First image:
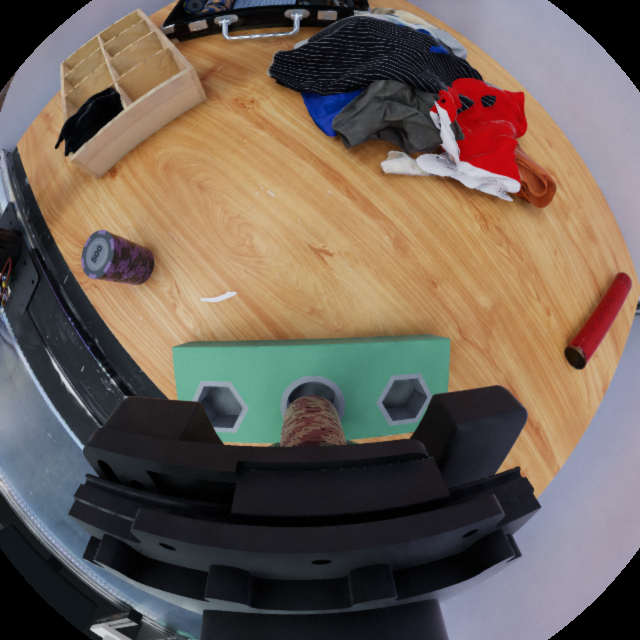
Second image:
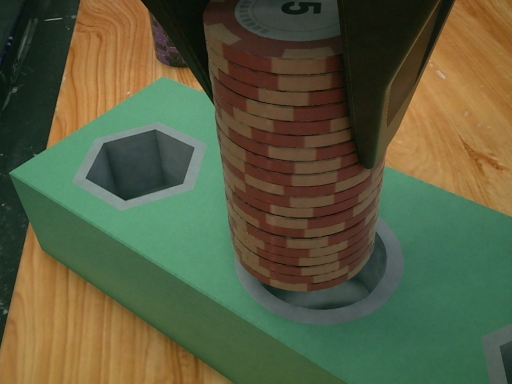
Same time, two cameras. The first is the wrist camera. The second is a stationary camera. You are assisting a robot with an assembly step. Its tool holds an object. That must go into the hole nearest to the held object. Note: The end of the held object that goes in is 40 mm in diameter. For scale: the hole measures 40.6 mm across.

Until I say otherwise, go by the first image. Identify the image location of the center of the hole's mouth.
[312, 407]
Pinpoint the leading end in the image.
[311, 420]
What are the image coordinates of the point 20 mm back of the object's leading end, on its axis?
[312, 432]
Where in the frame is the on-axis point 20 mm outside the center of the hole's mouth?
[314, 417]
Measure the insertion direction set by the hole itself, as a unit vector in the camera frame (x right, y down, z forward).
[-0.07, -0.04, 1.00]
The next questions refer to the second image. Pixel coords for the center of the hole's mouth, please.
[318, 253]
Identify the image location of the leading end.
[302, 234]
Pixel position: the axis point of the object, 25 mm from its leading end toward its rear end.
[302, 166]
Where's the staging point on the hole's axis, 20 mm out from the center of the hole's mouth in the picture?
[321, 204]
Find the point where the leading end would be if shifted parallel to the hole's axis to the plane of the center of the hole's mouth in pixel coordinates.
[301, 262]
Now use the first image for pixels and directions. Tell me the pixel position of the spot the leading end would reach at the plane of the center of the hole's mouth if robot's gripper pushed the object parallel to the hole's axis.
[310, 414]
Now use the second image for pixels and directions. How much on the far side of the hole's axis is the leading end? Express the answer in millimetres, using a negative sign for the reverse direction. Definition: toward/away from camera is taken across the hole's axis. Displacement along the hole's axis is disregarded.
-4.0
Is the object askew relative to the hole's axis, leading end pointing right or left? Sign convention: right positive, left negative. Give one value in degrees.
1
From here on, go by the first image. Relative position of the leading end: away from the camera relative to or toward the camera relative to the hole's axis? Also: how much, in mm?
Away, 5.7 mm
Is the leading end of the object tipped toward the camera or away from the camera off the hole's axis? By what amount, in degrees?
Toward, 1°
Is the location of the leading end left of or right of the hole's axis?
Left
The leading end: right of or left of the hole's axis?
Left
